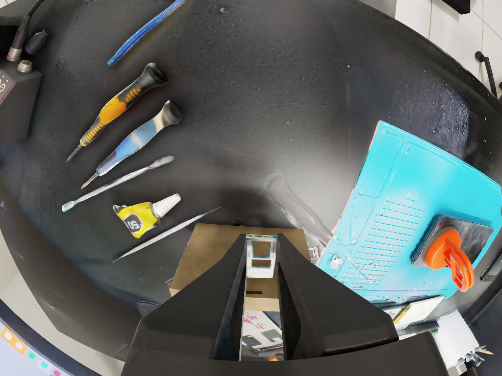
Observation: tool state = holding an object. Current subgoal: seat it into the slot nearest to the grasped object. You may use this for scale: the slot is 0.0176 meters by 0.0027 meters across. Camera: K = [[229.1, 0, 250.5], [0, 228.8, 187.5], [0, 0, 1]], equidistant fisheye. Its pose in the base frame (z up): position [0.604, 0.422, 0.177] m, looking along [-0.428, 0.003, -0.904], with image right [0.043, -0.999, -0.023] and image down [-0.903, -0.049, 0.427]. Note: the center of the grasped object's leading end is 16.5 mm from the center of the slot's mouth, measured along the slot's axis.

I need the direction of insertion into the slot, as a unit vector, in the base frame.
[-1.00, 0.00, 0.00]
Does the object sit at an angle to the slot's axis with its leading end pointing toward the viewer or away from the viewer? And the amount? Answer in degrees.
9° away
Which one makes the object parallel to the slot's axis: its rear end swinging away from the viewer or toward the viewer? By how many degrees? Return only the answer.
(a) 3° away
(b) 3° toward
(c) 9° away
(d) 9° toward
c
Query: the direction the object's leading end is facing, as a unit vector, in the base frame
[-0.99, -0.02, -0.16]
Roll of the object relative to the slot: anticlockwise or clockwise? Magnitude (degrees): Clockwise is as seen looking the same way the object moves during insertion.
1° anticlockwise
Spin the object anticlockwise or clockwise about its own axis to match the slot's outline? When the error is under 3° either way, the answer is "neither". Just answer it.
neither
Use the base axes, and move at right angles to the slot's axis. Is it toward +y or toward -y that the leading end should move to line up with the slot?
+y
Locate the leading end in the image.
(259, 277)
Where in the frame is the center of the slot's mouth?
(248, 292)
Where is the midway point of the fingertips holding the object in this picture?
(261, 242)
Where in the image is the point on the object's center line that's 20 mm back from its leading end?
(261, 257)
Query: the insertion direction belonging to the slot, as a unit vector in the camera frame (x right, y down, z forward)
[-0.04, 0.90, 0.43]
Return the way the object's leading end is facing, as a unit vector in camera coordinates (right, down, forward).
[-0.02, 0.82, 0.57]
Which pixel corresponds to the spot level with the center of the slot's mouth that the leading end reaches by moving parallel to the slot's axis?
(257, 293)
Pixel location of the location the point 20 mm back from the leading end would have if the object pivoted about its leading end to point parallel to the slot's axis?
(261, 253)
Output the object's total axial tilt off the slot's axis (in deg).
9
